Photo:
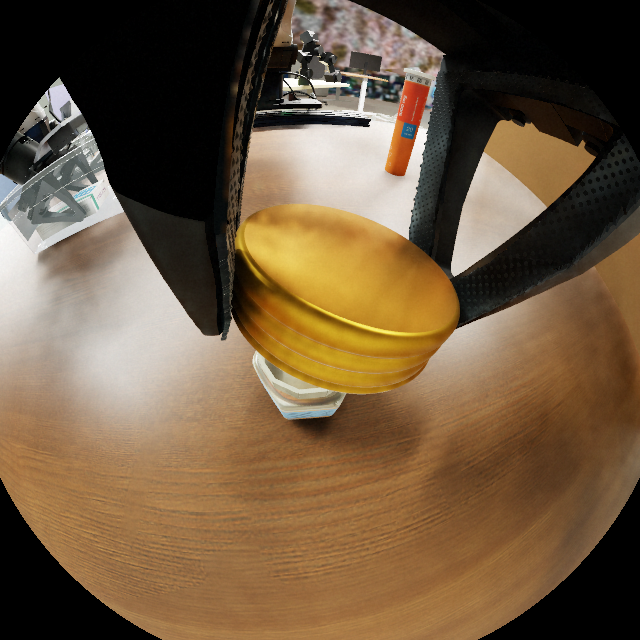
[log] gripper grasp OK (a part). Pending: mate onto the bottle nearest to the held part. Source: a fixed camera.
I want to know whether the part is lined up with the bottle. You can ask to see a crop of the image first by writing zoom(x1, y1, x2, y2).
zoom(80, 180, 450, 550)
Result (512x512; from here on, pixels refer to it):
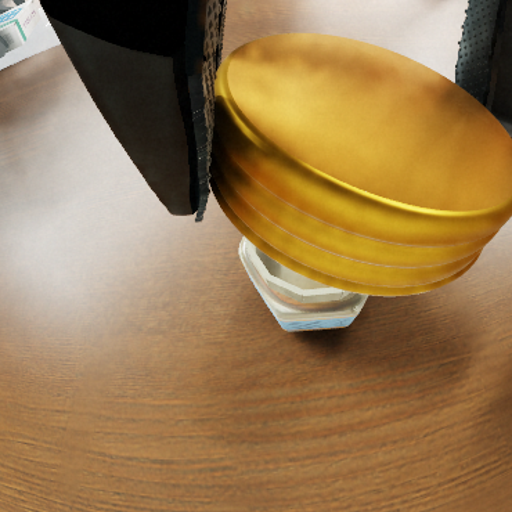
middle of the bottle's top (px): (315, 225)
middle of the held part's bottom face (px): (357, 164)
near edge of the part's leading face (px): (360, 296)
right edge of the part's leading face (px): (481, 201)
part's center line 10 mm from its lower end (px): (382, 103)
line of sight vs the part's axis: 54.2°
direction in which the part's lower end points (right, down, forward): [-0.27, 0.69, 0.67]
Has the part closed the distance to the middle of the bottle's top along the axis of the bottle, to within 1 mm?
no
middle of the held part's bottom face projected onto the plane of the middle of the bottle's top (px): (336, 257)
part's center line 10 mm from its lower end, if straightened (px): (368, 114)
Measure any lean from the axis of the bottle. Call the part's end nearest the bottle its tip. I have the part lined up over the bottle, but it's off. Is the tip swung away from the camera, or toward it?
Toward the camera.
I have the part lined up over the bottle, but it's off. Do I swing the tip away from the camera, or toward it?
Away from the camera.
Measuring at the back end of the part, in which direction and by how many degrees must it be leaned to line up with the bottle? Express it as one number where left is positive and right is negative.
+10.3°
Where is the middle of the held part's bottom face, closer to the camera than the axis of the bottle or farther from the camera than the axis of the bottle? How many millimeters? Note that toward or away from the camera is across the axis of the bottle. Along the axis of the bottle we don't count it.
7.4 mm closer
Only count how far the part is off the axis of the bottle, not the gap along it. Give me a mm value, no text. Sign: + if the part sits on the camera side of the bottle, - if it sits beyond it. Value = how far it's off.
7.4
